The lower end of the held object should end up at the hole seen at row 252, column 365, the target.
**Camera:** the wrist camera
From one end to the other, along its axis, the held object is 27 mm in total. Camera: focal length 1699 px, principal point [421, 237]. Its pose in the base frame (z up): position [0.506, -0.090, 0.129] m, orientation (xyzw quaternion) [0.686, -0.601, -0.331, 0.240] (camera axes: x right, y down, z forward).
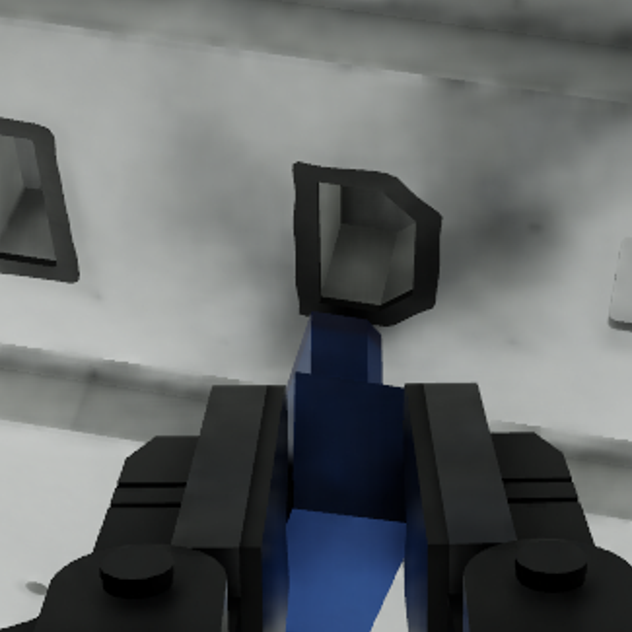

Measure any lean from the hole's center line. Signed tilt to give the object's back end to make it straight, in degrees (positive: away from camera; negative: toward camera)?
+4°
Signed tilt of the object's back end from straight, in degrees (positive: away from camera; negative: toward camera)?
-4°
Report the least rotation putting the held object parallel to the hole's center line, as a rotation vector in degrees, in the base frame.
[-12, -3, 0]
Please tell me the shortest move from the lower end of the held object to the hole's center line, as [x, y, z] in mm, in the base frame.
[15.5, -2.7, 0.0]
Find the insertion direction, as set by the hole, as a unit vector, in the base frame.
[0.00, 0.00, -1.00]
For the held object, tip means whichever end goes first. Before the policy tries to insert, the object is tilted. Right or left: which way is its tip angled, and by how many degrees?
Left, 11 degrees
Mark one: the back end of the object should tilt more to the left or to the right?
left
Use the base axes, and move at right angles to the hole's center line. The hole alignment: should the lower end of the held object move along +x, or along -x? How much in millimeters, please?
+x, 16 mm
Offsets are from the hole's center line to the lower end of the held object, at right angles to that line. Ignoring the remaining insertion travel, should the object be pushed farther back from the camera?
No.
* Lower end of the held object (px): [330, 367]
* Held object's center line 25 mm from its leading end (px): [330, 565]
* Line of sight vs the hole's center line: 49 deg
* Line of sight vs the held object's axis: 50 deg
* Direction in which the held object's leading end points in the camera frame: [-0.04, -0.71, 0.70]
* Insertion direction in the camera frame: [0.17, -0.73, 0.67]
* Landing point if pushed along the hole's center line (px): [337, 342]
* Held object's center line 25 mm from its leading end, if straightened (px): [278, 566]
